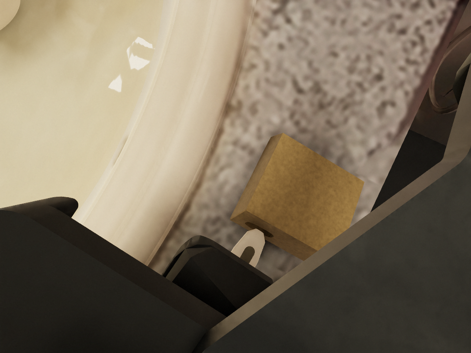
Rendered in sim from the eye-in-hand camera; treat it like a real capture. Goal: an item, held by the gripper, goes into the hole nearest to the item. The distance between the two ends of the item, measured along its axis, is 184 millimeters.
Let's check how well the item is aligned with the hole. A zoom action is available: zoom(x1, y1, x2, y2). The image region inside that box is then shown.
zoom(220, 170, 320, 270)
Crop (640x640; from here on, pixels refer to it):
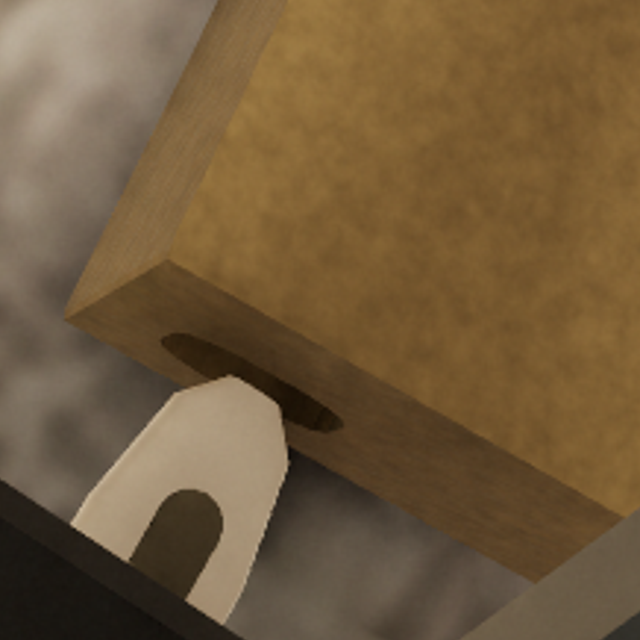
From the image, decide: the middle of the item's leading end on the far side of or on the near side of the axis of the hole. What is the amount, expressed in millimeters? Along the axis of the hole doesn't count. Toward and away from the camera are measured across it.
7.3 mm to the near side
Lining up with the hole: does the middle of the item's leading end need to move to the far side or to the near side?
Far side
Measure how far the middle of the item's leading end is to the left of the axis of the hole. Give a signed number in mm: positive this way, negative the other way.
-0.4
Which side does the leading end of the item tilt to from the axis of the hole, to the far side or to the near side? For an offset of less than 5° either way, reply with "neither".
Near side
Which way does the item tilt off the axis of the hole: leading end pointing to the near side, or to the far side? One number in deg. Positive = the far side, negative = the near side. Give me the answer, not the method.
-6
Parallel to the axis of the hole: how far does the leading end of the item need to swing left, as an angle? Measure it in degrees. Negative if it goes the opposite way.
6
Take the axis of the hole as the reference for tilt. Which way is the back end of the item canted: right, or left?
It's canted left.
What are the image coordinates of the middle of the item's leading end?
(253, 391)
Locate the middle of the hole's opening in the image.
(251, 383)
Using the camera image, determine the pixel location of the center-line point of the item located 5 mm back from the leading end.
(216, 454)
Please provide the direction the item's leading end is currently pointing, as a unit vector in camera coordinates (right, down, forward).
[0.52, -0.81, 0.26]
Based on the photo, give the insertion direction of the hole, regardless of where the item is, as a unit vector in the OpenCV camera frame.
[0.43, -0.82, 0.37]
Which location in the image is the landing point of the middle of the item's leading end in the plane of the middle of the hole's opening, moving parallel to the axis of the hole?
(267, 360)
